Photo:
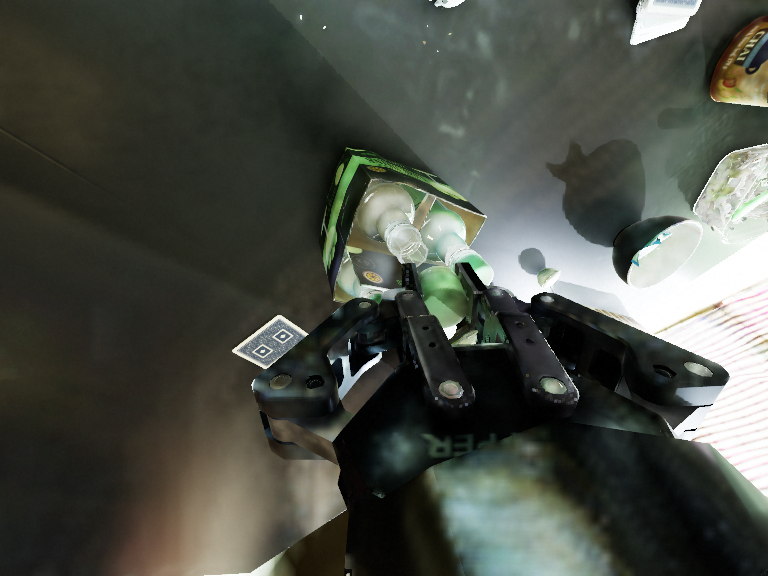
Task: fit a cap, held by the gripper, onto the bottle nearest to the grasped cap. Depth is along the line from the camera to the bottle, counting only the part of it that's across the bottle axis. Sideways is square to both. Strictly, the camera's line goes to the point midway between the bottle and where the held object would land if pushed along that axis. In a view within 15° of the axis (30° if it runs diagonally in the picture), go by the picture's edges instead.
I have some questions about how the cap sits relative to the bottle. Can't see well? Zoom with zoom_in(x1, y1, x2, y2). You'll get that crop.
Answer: zoom_in(390, 220, 500, 330)
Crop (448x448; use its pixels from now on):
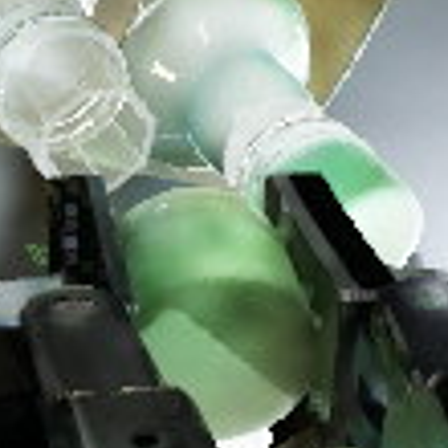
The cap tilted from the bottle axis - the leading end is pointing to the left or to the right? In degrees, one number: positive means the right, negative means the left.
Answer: 9
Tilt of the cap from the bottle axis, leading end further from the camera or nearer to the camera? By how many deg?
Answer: further, 13 degrees
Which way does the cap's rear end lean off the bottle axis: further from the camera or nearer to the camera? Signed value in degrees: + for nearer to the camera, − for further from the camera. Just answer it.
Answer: 13
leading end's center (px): (187, 268)
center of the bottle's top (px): (96, 143)
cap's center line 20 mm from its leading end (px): (214, 352)
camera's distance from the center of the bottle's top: 20.2 cm
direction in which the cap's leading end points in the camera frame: [-0.01, -0.52, 0.86]
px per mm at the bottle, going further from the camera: 5.0
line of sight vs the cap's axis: 32 degrees
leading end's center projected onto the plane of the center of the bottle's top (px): (93, 130)
